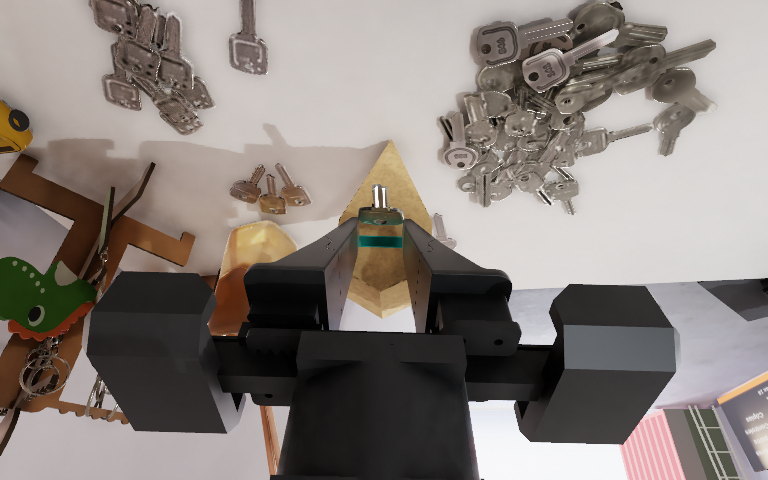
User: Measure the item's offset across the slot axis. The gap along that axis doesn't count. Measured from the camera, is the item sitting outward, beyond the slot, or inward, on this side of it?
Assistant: Outward
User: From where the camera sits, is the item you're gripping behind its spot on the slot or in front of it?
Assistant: Behind
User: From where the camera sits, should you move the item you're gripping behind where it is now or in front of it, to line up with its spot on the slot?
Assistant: In front
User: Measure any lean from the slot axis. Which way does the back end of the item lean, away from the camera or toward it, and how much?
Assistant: Toward the camera, 16 degrees.
